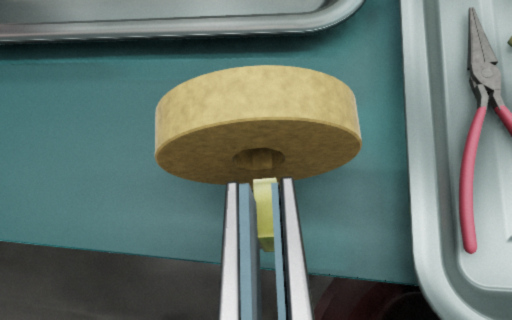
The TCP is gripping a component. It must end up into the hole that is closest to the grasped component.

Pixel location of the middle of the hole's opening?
[258, 159]

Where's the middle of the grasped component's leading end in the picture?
[268, 189]

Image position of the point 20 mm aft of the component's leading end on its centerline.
[271, 243]

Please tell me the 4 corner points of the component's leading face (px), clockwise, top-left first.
[252, 179], [276, 177], [281, 199], [261, 200]

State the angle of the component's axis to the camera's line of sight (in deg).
71°

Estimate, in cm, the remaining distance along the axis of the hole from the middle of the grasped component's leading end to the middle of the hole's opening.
1.21 cm

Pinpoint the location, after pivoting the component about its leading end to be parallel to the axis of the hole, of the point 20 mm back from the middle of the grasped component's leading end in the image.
[272, 244]

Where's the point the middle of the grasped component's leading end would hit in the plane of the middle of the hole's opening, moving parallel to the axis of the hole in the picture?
[266, 158]

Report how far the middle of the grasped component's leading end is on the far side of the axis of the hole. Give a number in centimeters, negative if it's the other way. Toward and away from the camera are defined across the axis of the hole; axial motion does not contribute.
-0.04

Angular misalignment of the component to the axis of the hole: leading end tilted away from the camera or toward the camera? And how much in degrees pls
Away, 5°

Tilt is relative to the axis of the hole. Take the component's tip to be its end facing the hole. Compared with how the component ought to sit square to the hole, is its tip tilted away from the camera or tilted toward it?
Away from the camera

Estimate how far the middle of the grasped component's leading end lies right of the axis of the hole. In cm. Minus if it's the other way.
0.28
